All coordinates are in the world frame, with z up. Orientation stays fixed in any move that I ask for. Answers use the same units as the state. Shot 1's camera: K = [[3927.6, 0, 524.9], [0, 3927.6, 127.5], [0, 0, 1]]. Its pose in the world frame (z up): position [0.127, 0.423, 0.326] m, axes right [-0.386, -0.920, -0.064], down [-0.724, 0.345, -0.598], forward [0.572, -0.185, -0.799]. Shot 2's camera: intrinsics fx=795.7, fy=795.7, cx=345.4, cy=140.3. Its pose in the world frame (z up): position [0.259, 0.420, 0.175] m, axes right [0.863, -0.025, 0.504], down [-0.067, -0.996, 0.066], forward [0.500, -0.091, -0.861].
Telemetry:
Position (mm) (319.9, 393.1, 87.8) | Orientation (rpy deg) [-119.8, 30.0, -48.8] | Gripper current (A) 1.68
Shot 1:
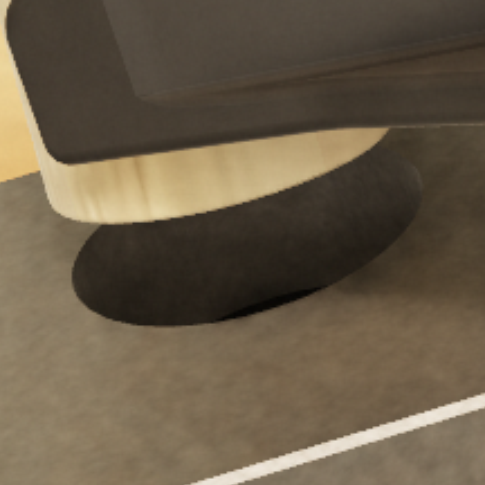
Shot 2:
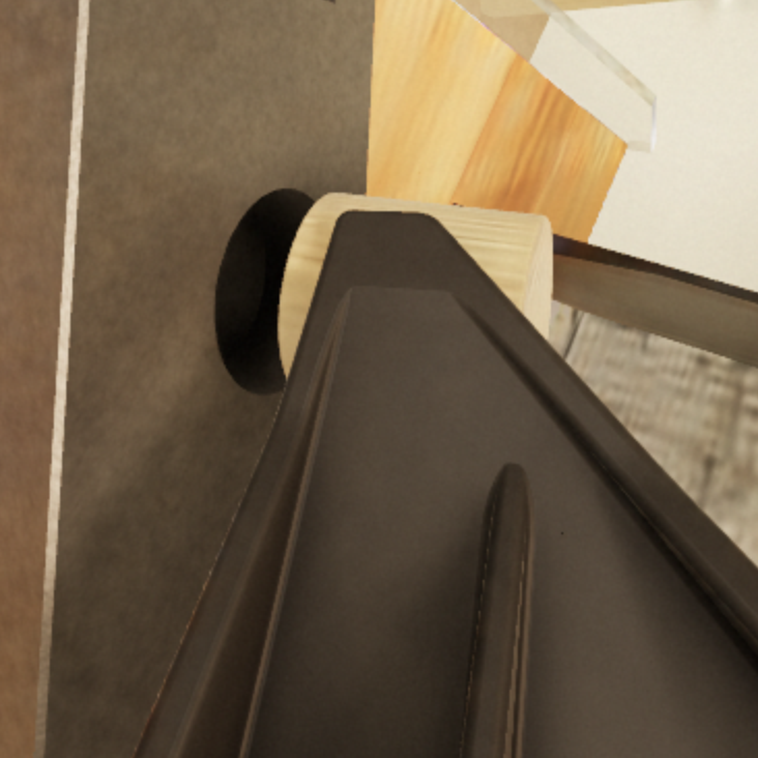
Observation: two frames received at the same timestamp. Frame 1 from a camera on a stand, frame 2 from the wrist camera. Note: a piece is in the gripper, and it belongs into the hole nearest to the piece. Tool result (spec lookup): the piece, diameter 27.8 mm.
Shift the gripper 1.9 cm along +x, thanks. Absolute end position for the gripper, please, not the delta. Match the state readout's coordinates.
(338.9, 393.1, 87.8)
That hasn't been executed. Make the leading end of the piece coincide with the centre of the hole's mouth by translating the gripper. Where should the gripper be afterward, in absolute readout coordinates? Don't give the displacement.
(315.6, 393.2, 84.0)
